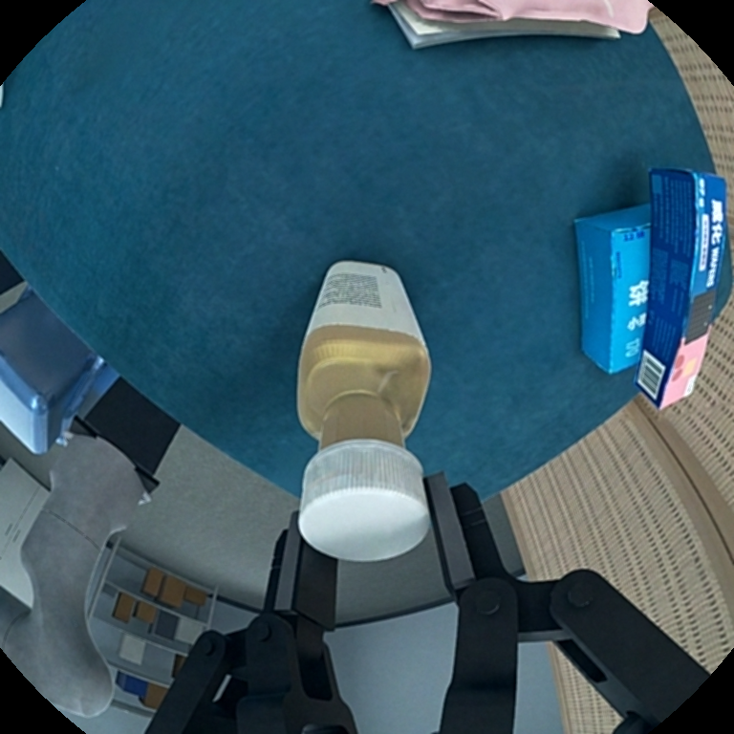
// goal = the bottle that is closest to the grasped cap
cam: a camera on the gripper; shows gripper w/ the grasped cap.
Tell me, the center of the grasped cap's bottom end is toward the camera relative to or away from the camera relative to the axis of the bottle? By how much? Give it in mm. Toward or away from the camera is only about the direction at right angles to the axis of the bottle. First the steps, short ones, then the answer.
Leading end at (363,484), bottle at (362,467)
Gap along the axis ≈ 11.9 mm
Pushed straight on, it lands at (363,456)
Its miss has a component of 11.1 px toward the camera
Scale that way ≈ 1.84 px/mm
Offset = 11.1 / 1.84 = 6.0 mm
=> toward, 6.0 mm

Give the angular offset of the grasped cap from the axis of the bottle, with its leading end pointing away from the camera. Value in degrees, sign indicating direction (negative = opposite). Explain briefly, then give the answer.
If it were straight, the grasped cap would be seen about 54° from end-on
It's seen about 47° from end-on
Its tail end leans 54 - 47 = 7° toward the camera, so its leading end points away from the camera
=> 7

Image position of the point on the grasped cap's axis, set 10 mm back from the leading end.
(364,508)

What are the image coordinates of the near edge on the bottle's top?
(361,435)

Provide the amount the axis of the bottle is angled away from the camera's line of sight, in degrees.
51°

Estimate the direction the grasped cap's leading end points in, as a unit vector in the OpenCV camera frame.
[-0.02, -0.44, 0.90]

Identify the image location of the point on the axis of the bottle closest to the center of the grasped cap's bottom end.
(362,494)
